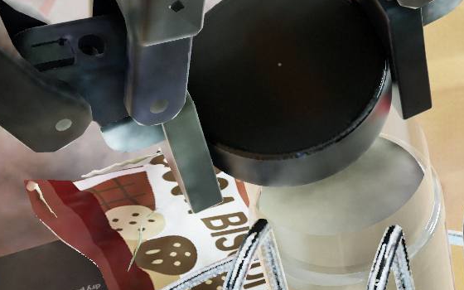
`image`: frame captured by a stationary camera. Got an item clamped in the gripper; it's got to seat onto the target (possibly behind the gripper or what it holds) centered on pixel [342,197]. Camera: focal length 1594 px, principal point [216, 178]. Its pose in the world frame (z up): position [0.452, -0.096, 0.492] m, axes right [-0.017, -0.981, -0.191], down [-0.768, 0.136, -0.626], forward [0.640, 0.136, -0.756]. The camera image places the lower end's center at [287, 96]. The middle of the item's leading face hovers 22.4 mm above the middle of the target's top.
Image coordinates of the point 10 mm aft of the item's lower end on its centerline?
[281, 71]

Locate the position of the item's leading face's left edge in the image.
[185, 119]

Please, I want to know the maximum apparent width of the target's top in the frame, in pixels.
170 px

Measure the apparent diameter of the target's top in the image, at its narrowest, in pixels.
131 px

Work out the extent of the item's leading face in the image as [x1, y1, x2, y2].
[185, 10, 392, 188]

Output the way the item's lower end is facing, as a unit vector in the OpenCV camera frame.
[0.17, 0.49, 0.86]

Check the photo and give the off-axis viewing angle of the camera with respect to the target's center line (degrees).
39°

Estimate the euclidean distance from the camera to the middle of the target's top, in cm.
35.2 cm

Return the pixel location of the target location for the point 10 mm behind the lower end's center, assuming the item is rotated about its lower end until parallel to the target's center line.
[279, 65]

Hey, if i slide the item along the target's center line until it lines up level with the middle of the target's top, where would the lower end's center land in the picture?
[303, 162]

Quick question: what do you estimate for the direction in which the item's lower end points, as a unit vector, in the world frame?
[0.17, 0.02, -0.99]

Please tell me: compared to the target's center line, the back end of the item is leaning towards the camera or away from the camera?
towards

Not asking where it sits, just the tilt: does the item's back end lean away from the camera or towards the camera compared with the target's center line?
towards

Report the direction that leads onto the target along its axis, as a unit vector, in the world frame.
[0.00, 0.00, -1.00]

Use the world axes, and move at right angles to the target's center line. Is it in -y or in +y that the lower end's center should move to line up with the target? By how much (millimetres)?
-y, 8.2 mm

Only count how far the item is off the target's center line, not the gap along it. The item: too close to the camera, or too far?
Too far

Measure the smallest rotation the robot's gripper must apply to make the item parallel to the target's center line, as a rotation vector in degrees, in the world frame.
[-1, 10, 0]
